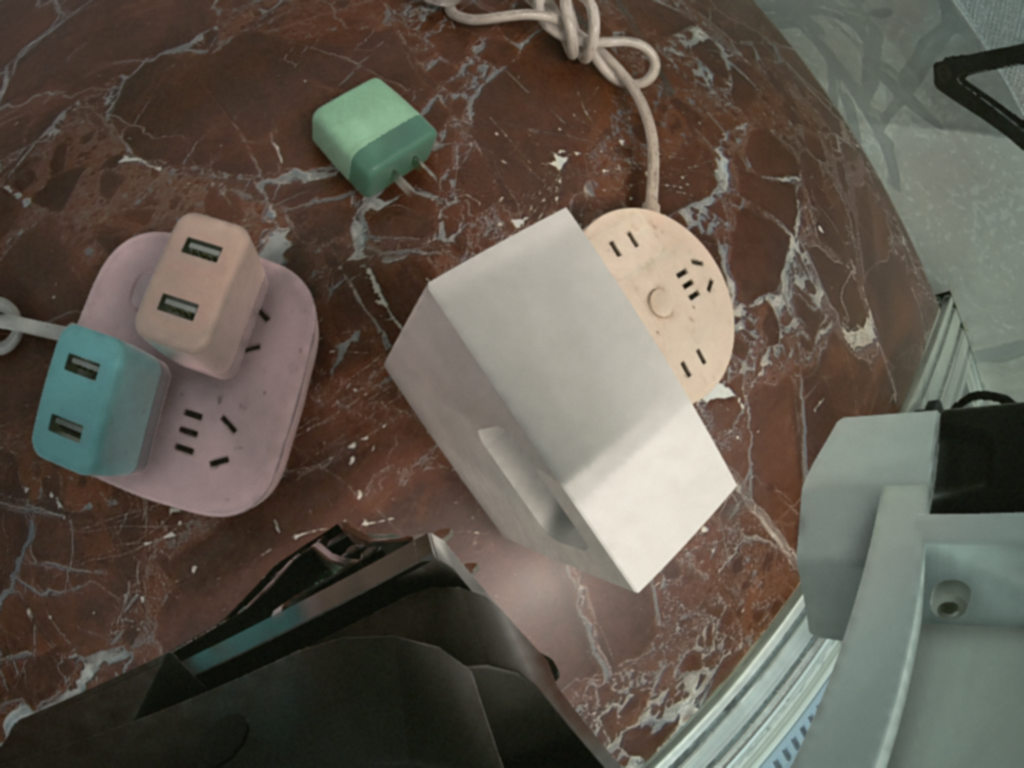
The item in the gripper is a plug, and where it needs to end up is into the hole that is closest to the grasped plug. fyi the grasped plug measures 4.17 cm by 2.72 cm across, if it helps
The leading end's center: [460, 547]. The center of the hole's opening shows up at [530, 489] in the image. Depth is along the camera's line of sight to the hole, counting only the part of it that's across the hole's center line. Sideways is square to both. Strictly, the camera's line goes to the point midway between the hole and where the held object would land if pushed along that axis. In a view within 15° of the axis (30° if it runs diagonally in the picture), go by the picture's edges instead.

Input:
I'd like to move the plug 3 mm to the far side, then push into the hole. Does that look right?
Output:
No. Swing the plug's tail end 11 degrees toward the top of the picture and 23 degrees to the far side, pivoting on its leading end. Turn it 10 degrees counterclockwise, as seen from its tail end. Then make that move, and push it straight in.
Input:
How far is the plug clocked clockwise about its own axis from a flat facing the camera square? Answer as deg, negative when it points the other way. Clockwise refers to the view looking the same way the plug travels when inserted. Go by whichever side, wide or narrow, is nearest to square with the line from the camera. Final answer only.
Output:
30
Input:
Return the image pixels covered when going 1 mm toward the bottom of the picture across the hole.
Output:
3.5
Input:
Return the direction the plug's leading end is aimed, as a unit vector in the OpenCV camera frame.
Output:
[0.49, -0.49, 0.72]
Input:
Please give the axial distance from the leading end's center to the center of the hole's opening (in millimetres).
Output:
26
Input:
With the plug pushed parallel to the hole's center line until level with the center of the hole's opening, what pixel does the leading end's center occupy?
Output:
[533, 488]
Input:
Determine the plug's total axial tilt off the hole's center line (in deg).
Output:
26
